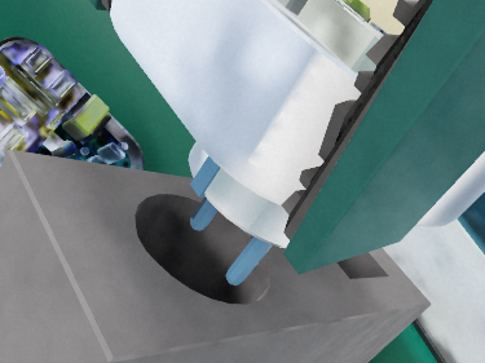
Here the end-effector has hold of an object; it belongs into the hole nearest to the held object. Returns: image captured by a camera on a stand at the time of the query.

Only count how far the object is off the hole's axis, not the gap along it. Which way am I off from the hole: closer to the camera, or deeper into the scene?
Closer to the camera.
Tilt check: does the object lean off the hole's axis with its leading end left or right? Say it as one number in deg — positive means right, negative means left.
0
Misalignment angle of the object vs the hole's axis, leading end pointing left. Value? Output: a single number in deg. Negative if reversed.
0
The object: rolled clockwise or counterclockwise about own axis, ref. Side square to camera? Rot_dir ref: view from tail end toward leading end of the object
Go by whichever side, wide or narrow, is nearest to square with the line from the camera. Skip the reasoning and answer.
Clockwise
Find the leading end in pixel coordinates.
(212, 253)
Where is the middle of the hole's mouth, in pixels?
(206, 245)
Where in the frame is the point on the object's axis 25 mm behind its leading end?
(267, 178)
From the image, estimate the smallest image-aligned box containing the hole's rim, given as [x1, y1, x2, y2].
[134, 194, 270, 304]
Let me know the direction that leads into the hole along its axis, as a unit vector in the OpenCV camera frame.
[-0.55, 0.69, 0.48]
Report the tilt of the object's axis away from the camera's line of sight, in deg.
59
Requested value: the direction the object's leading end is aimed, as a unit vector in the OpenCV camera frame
[-0.56, 0.68, 0.47]
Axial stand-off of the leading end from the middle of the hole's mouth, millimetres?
1.1 mm
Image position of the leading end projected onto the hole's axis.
(208, 242)
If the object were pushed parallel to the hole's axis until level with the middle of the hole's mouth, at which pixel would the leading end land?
(210, 256)
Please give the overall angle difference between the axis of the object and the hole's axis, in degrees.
0
